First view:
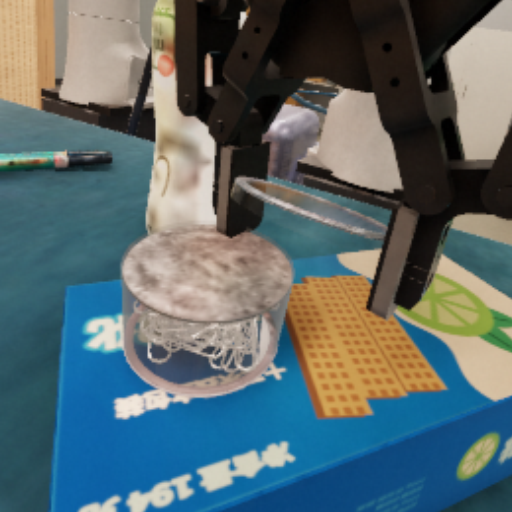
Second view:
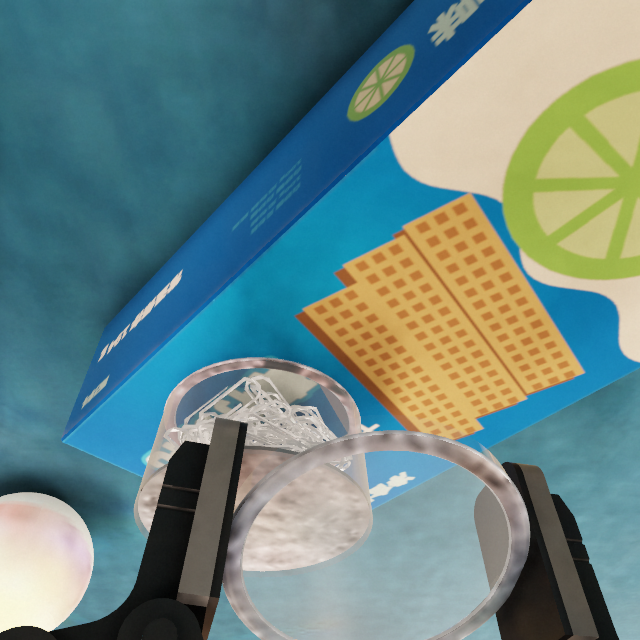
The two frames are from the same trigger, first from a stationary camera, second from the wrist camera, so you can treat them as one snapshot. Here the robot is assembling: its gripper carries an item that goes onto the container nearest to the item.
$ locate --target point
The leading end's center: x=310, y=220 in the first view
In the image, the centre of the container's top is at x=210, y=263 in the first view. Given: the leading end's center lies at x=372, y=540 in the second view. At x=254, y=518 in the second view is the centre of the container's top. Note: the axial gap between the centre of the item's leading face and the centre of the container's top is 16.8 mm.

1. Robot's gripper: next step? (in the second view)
Swing the item's tail end 4 degrees to the left and 18 degrees away from the viewer, pivoting on its leading end. Move the item 26 mm to the left and 21 mm away from the viewer. Then guide it straight on.
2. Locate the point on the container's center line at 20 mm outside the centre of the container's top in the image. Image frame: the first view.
x=216, y=211
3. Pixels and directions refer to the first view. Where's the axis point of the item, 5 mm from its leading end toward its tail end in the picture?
x=315, y=207
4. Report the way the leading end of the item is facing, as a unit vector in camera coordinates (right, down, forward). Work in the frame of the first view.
[-0.33, 0.95, 0.03]
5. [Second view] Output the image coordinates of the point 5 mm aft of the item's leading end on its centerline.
x=376, y=559
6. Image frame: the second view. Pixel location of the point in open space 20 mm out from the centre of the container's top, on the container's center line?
x=247, y=600
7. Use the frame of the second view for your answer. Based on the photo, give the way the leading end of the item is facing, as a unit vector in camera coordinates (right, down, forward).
[-0.08, -0.41, 0.91]
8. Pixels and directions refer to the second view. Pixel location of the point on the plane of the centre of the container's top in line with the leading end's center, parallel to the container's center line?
x=367, y=469
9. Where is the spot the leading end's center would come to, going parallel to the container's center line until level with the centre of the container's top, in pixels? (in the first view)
x=302, y=261
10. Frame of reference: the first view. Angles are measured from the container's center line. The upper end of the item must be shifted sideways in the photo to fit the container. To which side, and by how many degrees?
Left, 10°
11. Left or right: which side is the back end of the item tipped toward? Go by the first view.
Right
